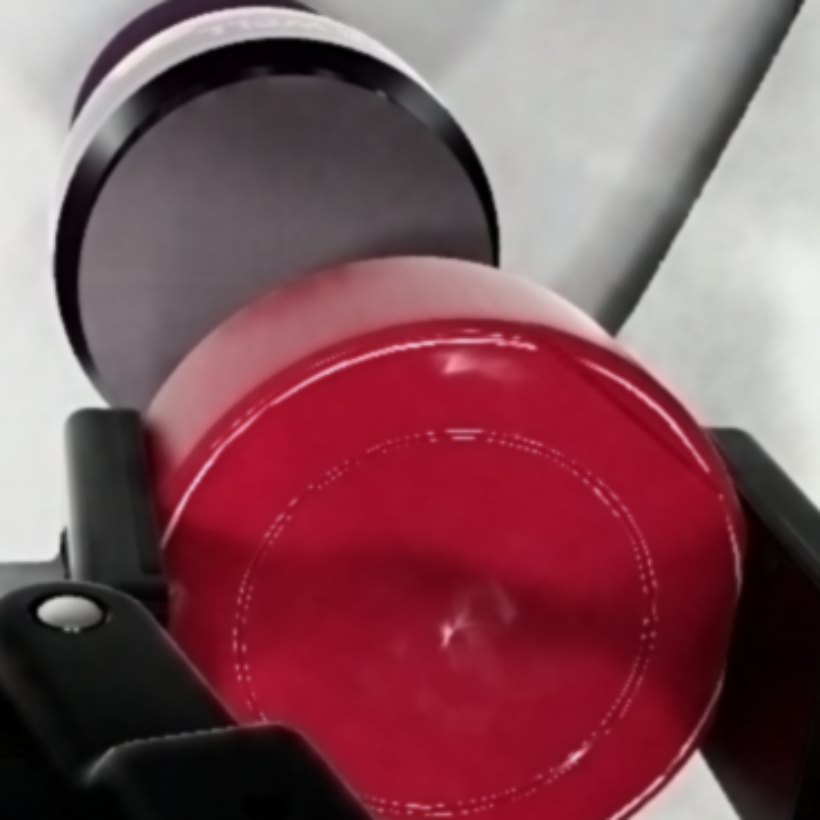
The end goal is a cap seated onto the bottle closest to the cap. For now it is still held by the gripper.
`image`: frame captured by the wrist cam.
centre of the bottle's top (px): [285, 285]
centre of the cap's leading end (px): [393, 528]
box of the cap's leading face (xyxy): [113, 255, 671, 776]
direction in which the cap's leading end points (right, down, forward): [-0.03, -0.35, 0.94]
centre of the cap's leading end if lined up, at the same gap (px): [315, 356]
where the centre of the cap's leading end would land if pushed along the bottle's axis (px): [352, 433]

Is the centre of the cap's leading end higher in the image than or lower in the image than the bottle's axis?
lower

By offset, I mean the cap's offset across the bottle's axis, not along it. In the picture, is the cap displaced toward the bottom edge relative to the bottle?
Yes

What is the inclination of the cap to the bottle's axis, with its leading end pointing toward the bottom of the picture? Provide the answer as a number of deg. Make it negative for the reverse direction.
-3

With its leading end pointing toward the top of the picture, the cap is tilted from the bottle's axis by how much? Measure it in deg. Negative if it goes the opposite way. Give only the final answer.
+3

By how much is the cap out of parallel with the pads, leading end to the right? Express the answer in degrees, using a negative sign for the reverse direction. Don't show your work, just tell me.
-1

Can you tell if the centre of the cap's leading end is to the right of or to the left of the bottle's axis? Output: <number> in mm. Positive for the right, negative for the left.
+7.5

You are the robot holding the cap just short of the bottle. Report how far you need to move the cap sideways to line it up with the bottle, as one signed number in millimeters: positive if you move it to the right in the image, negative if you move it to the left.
-7.5 mm

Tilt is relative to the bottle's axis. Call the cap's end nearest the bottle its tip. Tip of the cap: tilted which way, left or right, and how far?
3° to the left

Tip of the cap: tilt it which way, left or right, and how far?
3° to the right
